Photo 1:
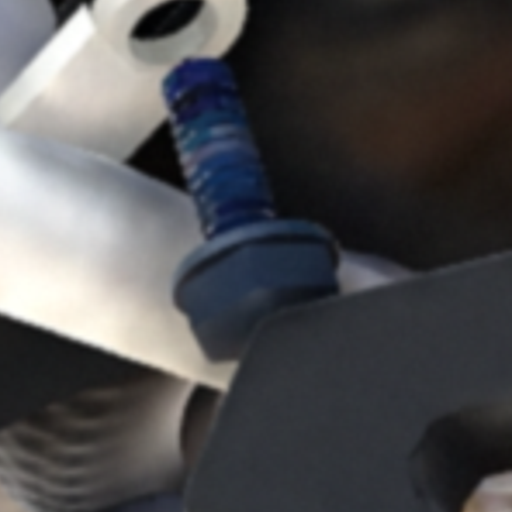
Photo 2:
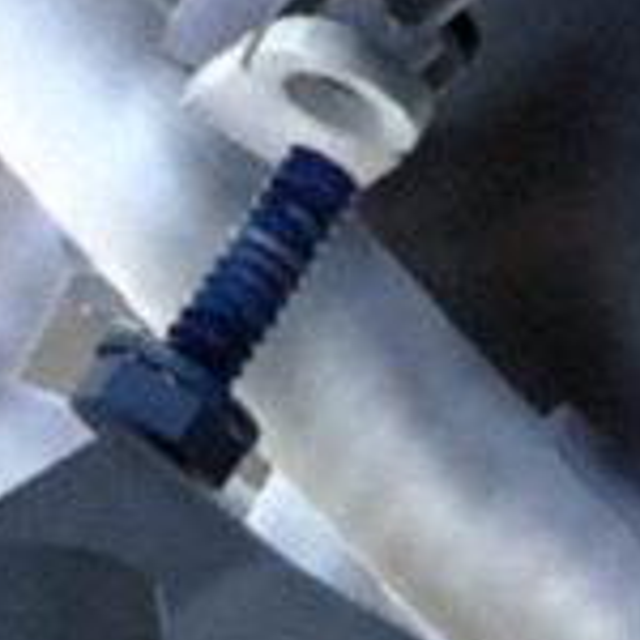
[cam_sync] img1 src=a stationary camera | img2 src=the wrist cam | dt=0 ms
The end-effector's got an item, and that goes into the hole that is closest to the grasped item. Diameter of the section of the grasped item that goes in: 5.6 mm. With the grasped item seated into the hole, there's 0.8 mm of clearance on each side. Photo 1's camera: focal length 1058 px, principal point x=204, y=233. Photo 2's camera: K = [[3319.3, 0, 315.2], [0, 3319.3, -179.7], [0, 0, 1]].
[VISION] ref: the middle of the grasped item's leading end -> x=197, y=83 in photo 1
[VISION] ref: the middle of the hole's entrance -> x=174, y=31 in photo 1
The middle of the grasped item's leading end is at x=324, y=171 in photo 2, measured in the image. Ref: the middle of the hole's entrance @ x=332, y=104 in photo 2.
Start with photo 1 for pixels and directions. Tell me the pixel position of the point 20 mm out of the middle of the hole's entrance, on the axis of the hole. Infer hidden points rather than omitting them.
x=277, y=234

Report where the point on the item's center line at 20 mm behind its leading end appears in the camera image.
x=264, y=304

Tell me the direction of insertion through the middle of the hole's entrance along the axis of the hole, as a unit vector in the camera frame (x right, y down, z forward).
[-0.36, -0.79, 0.50]

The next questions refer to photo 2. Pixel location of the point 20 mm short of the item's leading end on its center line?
x=157, y=424

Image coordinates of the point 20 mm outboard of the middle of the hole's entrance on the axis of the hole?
x=200, y=366

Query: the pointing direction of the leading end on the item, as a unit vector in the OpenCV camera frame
[0.53, -0.75, 0.40]

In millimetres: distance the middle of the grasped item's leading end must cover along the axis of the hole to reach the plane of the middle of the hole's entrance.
3.7 mm

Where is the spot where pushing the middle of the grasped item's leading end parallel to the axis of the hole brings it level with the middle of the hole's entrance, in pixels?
x=348, y=123

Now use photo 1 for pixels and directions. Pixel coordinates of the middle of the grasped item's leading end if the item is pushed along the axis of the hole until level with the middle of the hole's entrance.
x=179, y=49

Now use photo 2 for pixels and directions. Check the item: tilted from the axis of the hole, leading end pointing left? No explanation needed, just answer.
no

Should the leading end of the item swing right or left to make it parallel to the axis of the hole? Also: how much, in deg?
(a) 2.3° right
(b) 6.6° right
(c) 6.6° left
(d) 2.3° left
c

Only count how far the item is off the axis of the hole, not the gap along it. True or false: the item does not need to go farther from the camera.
True

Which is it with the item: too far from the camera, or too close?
Too far from the camera, 1.7 mm.

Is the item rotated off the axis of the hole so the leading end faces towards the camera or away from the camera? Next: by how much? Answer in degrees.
towards, 4.5°
